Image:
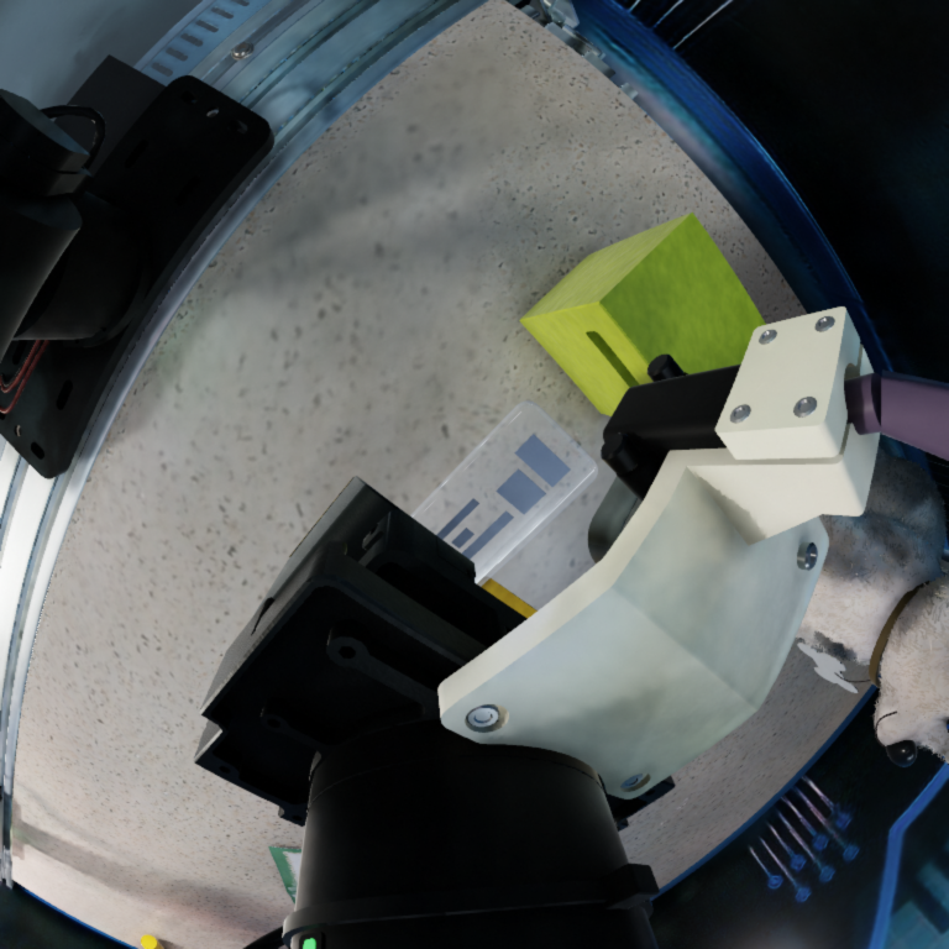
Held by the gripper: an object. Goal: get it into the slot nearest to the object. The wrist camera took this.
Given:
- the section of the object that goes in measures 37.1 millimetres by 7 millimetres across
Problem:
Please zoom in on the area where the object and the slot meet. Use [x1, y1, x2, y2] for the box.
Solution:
[390, 200, 790, 600]
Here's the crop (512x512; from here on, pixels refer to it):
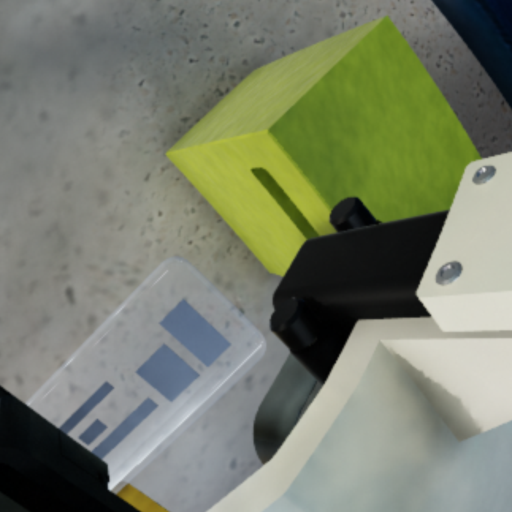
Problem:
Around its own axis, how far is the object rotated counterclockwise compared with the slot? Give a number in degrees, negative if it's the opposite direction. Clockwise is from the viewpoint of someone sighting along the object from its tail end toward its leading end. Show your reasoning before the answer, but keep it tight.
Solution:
Across its leading end, its midline runs from (181, 254) to (267, 338)
Matched to the slot, that would run from (181, 253) to (268, 339)
So it's rolled about 1° clockwise
Answer: -1
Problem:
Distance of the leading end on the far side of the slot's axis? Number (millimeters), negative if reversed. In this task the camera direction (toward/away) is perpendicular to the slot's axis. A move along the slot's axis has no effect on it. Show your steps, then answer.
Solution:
Leading end at (226, 298), slot at (301, 223)
Gap along the axis ≈ 30.6 mm
Pushed straight in, it lands at (305, 217)
Its miss has a component of 6.9 px to the near side
Scale that way ≈ 1.18 px/mm
Offset = 6.9 / 1.18 = 5.8 mm
Answer: -5.8
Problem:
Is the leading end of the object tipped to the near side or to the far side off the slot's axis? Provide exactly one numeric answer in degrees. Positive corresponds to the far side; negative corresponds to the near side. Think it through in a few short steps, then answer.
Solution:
If it were straight, the object would be seen about 81° from end-on
It's seen about 92° from end-on
Its tail end leans 92 - 81 = 11° to the far side, so its leading end points to the near side
Answer: -11
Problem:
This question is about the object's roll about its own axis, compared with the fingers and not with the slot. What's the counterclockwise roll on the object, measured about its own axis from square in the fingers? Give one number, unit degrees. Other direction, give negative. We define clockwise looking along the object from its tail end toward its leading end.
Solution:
0
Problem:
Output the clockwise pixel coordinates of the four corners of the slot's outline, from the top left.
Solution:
(248, 168), (264, 167), (351, 278), (332, 273)
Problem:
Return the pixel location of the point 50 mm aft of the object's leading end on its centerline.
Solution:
(94, 428)
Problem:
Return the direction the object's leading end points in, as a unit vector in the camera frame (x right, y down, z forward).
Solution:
[0.68, -0.70, -0.23]
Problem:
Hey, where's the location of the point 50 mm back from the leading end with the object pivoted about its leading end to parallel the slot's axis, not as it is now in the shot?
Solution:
(89, 435)
